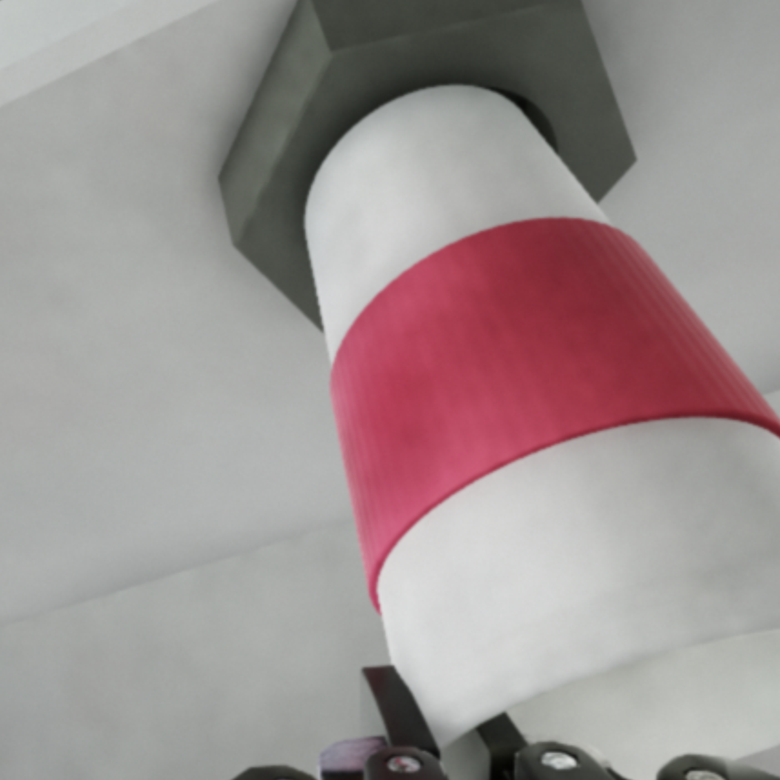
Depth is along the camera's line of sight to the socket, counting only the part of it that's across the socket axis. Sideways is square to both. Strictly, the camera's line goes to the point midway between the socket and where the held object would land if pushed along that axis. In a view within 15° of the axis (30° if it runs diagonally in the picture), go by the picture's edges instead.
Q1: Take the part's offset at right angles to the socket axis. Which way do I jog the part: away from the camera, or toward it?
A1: away
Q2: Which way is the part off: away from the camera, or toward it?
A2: toward
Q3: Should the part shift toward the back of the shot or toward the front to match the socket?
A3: Toward the back
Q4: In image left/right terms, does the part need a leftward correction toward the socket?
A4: No
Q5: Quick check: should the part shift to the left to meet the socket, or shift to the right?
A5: It should shift to the right.
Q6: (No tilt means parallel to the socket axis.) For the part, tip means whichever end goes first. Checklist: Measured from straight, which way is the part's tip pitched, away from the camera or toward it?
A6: The tip is pitched 3° away from the camera.
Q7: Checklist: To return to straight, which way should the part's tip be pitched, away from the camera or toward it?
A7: The tip should be pitched 3° toward the camera.
